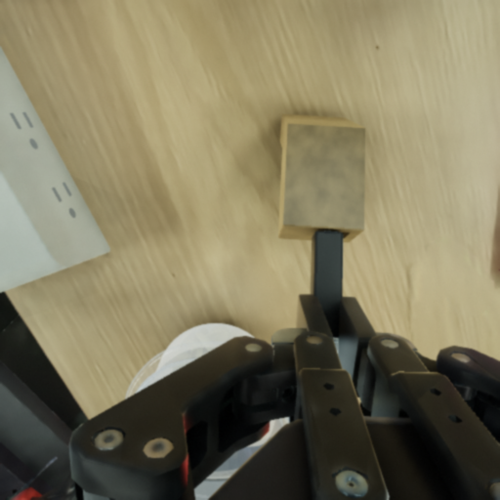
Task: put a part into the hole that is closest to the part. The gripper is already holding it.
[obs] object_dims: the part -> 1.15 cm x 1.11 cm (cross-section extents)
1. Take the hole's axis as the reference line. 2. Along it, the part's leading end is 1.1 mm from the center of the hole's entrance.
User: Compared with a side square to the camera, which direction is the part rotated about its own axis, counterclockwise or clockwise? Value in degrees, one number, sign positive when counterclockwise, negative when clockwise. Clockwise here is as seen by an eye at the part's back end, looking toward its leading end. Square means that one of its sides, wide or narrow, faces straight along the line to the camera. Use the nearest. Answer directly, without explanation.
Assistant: -10
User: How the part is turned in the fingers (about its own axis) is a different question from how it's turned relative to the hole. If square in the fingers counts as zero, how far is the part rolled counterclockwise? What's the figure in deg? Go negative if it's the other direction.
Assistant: +1
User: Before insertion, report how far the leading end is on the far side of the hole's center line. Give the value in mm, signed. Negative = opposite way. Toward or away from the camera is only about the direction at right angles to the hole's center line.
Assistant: -7.5
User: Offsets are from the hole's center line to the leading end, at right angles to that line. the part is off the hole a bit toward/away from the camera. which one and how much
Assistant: toward, 7.5 mm
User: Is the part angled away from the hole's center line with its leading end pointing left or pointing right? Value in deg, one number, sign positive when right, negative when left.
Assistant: 0
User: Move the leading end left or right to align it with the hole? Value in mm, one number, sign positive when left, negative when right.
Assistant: -1.7
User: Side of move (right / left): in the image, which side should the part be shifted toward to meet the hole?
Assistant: Right
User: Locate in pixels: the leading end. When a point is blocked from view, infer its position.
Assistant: x=327, y=233
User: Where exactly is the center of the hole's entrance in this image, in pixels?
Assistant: x=331, y=235
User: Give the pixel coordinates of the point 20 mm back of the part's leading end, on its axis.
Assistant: x=326, y=282
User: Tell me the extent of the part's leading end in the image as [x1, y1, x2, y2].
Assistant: [311, 229, 343, 237]
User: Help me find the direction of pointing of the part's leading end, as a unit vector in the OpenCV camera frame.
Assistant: [0.05, -0.98, 0.18]
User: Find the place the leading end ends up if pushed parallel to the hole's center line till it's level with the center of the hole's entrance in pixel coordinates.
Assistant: x=327, y=230
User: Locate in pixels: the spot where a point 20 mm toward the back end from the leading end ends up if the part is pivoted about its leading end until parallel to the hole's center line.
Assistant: x=325, y=281
